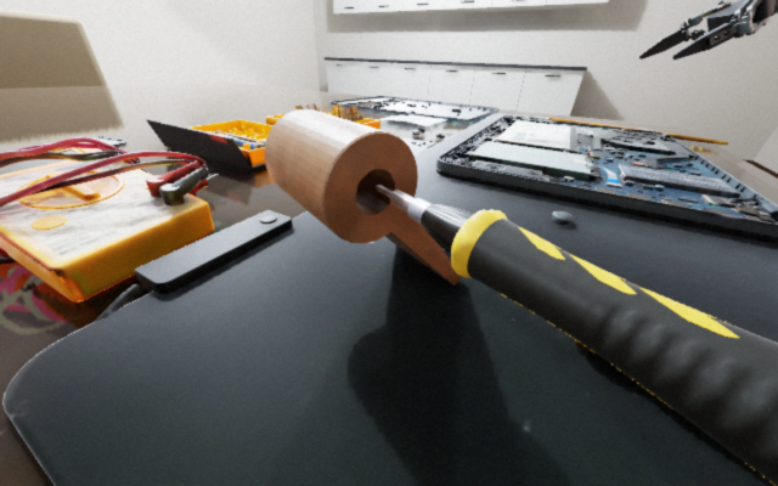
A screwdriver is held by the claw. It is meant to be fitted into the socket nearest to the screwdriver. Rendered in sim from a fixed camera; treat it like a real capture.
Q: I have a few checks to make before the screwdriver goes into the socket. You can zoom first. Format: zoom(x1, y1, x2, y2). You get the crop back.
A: zoom(350, 110, 480, 240)
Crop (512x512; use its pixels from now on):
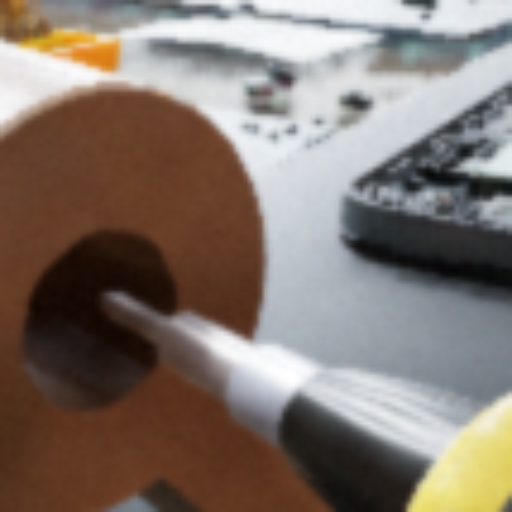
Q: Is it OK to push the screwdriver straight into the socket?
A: Yes. It's lined up and straight, so slide it straight in.
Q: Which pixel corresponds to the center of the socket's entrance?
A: (102, 323)
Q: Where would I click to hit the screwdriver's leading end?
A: (100, 296)
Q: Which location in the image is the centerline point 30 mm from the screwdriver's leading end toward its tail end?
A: (421, 475)
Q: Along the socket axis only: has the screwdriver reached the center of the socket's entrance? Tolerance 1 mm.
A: Yes
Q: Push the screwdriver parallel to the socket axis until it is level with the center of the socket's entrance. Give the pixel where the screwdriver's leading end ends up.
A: (99, 296)
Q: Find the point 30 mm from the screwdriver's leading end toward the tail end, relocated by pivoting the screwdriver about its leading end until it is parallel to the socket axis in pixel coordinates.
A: (425, 466)
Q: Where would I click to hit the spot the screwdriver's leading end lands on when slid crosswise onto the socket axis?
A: (103, 324)
